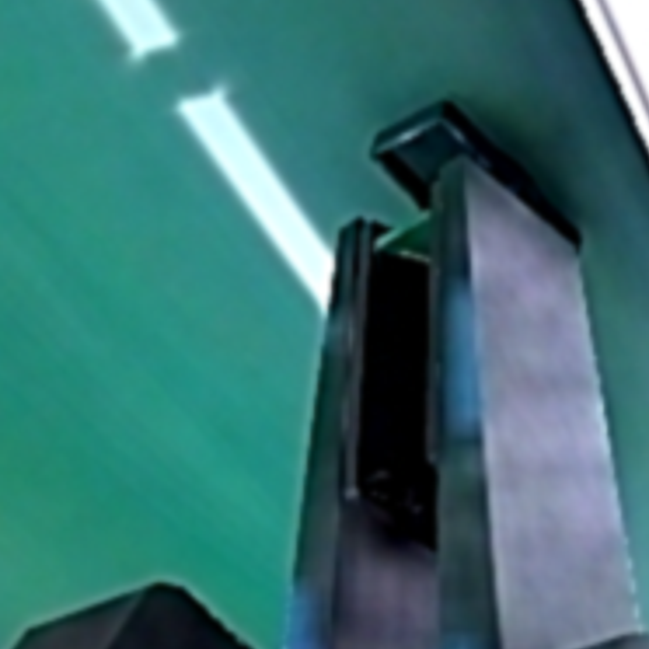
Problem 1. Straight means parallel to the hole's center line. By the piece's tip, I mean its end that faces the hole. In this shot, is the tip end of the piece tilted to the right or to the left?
It's tilted to the left.
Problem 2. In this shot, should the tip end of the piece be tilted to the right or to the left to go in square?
It should be tilted to the right.
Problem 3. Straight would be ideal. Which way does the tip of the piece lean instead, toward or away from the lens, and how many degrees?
Toward the lens, 12.7°
